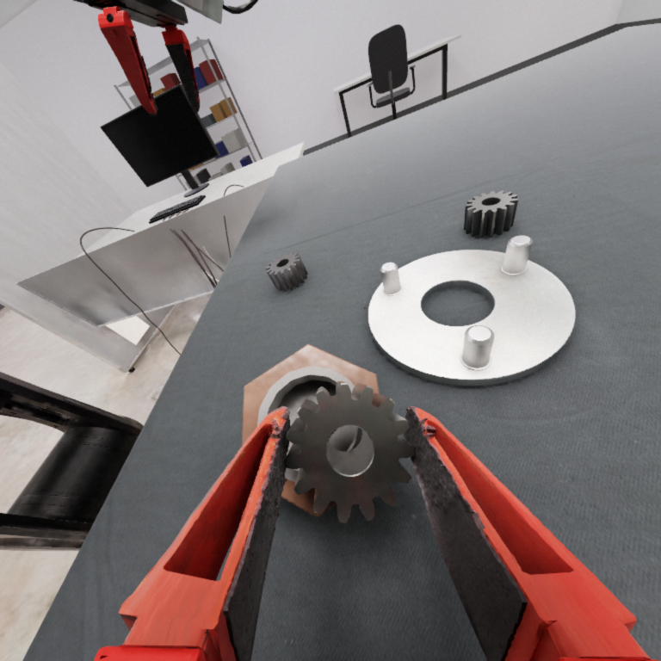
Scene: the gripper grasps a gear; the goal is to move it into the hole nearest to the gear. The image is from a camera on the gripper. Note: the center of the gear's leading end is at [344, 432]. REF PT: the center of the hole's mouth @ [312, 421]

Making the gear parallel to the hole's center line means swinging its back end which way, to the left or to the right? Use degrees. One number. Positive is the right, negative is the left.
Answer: -3
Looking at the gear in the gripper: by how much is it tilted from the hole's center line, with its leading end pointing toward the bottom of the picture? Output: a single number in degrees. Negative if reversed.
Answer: -10
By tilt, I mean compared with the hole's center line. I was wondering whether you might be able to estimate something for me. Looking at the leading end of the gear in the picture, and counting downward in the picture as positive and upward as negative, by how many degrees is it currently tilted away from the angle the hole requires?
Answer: -10°
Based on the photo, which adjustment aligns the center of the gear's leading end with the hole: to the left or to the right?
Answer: Left
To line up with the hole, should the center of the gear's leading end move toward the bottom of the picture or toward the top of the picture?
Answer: Up
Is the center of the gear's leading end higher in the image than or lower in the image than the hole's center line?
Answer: Lower
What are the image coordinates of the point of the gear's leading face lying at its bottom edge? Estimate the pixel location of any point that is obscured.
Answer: [344, 487]
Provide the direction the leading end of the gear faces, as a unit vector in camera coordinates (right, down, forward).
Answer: [-0.02, 0.18, 0.98]
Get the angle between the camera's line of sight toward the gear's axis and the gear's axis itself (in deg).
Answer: 13 deg
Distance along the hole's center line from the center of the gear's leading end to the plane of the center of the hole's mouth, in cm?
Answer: Unclear from nearly end-on: probably 0.70 to 2.00 cm. A look from the side would settle it.
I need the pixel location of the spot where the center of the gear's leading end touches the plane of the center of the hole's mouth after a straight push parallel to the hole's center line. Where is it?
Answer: [343, 431]
